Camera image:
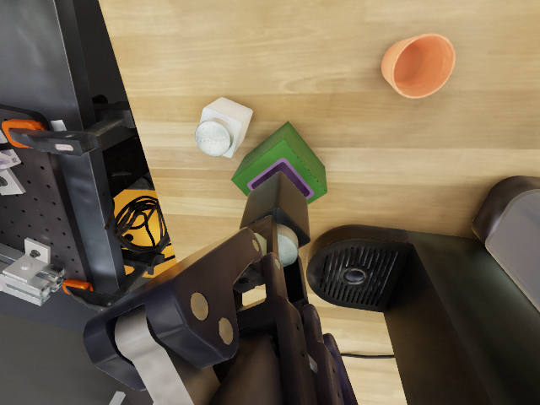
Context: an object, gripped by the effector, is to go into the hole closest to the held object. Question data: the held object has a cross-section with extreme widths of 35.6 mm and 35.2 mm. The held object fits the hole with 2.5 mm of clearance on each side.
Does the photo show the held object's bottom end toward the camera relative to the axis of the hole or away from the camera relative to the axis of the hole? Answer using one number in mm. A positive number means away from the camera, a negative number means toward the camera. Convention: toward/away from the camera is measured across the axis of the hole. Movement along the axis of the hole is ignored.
-8.4

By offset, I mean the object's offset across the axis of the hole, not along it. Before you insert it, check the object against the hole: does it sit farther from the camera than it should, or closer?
Closer

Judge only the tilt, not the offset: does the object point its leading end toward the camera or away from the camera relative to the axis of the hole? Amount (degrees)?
Toward, 1 degree

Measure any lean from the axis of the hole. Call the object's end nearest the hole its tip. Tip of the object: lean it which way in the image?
Right

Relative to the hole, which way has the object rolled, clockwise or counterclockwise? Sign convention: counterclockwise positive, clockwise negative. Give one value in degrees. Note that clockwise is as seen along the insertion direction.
0
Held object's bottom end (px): (277, 196)
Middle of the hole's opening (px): (280, 189)
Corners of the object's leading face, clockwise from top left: (247, 193), (280, 168), (308, 199), (275, 221)
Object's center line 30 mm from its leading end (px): (275, 218)
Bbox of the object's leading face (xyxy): [247, 168, 308, 221]
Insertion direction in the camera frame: [0.14, -0.52, 0.84]
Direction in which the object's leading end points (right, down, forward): [0.07, -0.54, 0.84]
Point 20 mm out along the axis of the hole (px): (277, 200)
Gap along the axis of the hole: 27.7 mm
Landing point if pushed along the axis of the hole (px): (281, 181)
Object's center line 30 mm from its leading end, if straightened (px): (273, 217)
